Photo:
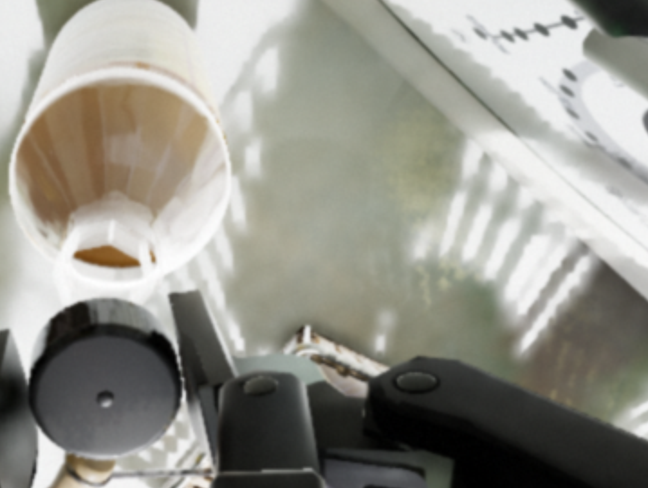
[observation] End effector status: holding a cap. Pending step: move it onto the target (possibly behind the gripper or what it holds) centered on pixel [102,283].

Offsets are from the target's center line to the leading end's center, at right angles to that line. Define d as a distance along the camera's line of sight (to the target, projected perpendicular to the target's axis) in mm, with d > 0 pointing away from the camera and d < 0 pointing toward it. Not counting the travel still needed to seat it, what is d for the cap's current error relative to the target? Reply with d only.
-2.8

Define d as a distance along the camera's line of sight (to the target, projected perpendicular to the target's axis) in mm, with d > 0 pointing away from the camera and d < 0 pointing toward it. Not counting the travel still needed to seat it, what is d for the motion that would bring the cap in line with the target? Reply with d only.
2.8

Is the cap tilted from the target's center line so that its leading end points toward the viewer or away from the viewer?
Away

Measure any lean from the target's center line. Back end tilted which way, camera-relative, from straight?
Toward the camera.

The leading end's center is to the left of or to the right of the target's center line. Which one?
Right

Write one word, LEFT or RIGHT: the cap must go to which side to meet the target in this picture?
LEFT

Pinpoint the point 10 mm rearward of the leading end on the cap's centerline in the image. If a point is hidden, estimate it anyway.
[103, 390]

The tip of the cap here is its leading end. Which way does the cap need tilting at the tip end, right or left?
Right

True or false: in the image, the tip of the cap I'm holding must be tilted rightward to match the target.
True

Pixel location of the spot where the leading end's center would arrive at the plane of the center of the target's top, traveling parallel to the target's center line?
[111, 274]

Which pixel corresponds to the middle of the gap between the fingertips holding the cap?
[99, 356]

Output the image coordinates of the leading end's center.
[103, 365]

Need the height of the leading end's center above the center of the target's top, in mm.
34.9 mm
